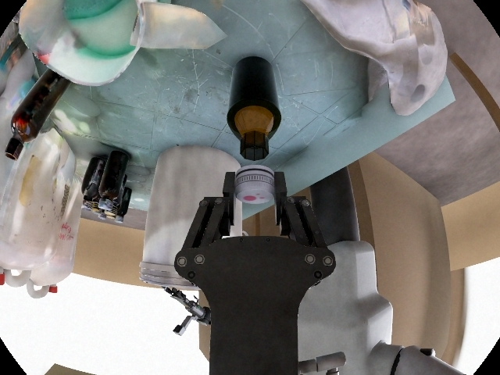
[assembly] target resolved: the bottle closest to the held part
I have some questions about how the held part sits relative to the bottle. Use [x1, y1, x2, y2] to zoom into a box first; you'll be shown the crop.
[200, 110, 300, 210]
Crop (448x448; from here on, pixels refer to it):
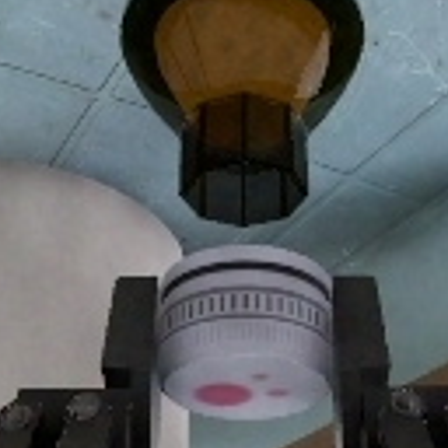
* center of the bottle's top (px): [243, 194]
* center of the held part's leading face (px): [246, 289]
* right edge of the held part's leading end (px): [331, 289]
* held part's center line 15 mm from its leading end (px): [245, 370]
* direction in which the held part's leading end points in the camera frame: [0.01, -0.90, 0.43]
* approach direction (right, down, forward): [0.00, -0.92, 0.39]
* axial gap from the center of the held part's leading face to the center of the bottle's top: 20.5 mm
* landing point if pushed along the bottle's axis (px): [244, 189]
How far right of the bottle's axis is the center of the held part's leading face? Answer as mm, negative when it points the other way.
+0.2
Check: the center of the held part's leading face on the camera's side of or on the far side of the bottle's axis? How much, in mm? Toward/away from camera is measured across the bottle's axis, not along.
camera's side, 1.7 mm
